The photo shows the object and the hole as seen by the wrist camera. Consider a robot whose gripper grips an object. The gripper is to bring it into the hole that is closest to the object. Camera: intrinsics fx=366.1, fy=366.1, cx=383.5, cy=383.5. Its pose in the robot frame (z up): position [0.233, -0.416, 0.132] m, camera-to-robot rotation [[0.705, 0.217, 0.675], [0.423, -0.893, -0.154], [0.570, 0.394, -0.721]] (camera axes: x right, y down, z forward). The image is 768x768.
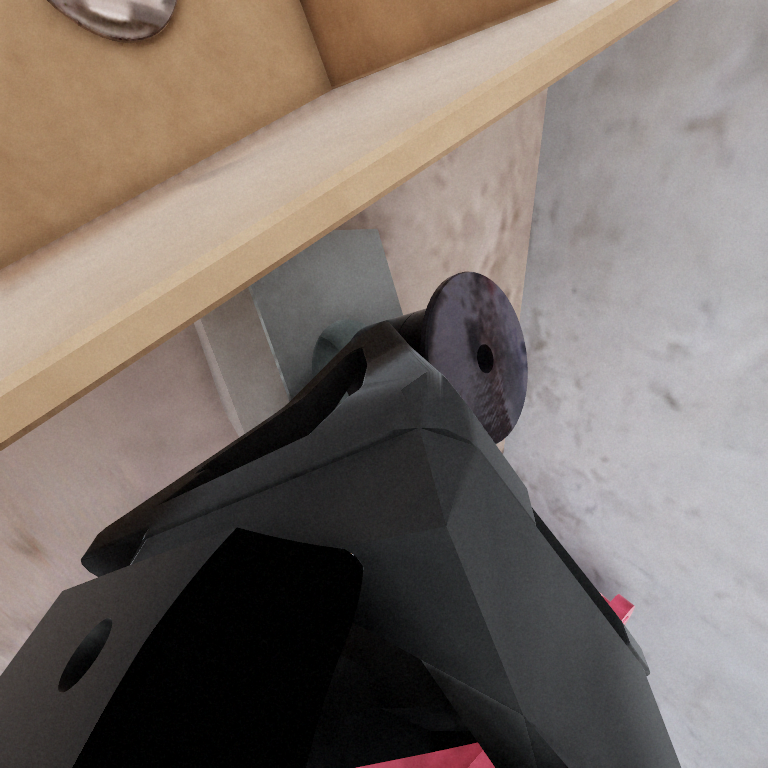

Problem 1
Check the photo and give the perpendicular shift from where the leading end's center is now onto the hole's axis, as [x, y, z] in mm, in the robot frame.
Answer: [-6.1, 0.3, -0.2]
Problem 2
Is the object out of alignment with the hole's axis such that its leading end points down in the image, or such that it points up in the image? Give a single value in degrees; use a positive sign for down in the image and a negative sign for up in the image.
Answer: -2
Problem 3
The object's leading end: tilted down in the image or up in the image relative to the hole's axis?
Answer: Up
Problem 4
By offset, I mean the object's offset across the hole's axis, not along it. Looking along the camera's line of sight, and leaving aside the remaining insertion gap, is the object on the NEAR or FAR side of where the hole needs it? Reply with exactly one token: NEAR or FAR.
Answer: FAR
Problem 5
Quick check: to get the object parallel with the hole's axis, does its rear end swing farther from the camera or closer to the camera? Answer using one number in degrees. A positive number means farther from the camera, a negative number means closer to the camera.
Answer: 4
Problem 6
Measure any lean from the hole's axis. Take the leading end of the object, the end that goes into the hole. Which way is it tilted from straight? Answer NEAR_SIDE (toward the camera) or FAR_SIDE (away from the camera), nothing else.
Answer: FAR_SIDE
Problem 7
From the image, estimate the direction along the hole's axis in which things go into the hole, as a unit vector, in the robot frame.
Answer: [0.00, -0.50, -0.86]
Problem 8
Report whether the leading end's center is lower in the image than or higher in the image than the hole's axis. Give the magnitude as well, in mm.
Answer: Lower, 3 mm
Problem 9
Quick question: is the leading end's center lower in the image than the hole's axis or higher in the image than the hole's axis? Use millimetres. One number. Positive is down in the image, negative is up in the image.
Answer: 3
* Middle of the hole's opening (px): (355, 370)
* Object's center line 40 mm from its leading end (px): (474, 360)
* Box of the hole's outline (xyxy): [312, 319, 391, 422]
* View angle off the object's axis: 42°
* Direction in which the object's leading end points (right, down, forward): [-0.66, 0.07, 0.74]
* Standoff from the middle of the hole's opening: 7 mm
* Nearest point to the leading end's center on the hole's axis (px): (368, 368)
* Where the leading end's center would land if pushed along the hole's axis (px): (368, 375)
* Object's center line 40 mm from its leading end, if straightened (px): (478, 355)
